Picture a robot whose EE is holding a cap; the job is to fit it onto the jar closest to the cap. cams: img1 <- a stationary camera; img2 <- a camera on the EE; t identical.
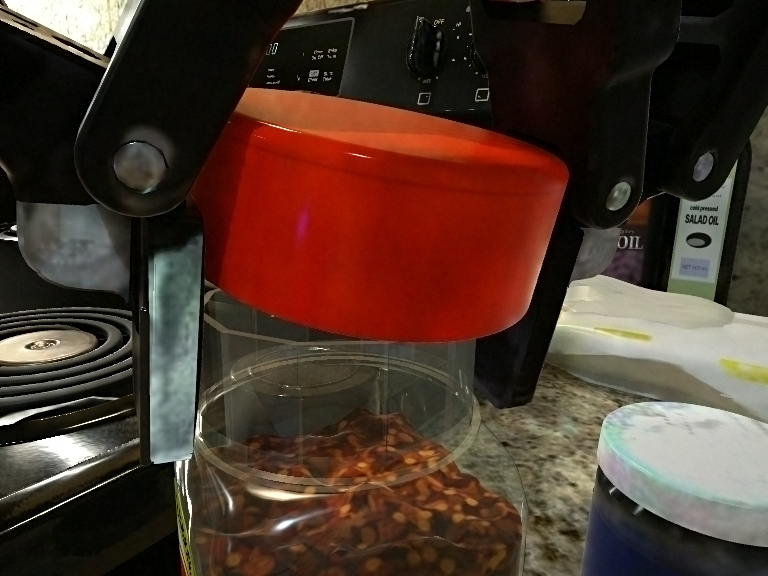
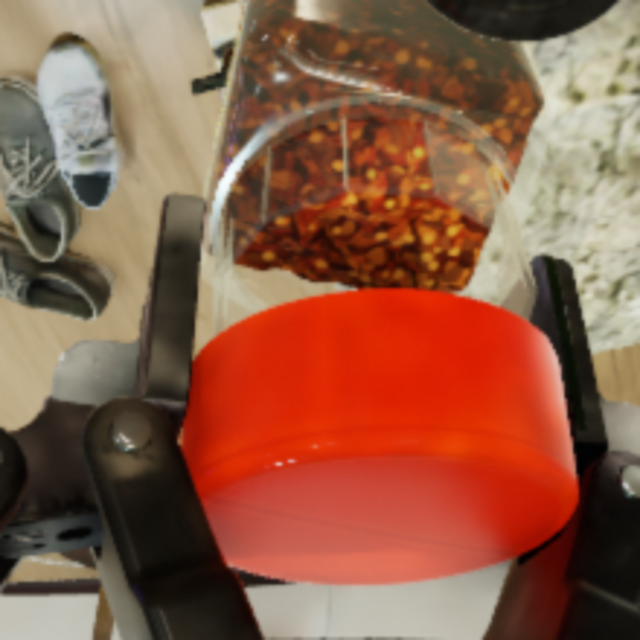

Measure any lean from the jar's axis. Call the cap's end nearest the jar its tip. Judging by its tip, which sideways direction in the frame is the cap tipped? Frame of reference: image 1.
Left
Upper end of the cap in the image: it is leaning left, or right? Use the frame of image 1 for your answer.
right
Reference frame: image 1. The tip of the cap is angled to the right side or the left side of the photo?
It is angled to the left side.
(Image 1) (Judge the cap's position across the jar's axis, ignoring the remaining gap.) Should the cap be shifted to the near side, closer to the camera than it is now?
No
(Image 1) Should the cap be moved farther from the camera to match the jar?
Yes
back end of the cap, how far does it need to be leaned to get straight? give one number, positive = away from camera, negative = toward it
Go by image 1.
+10°
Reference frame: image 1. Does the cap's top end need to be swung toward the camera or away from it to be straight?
The top end needs to be swung away from the camera.
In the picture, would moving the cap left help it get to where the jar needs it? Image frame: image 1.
Yes
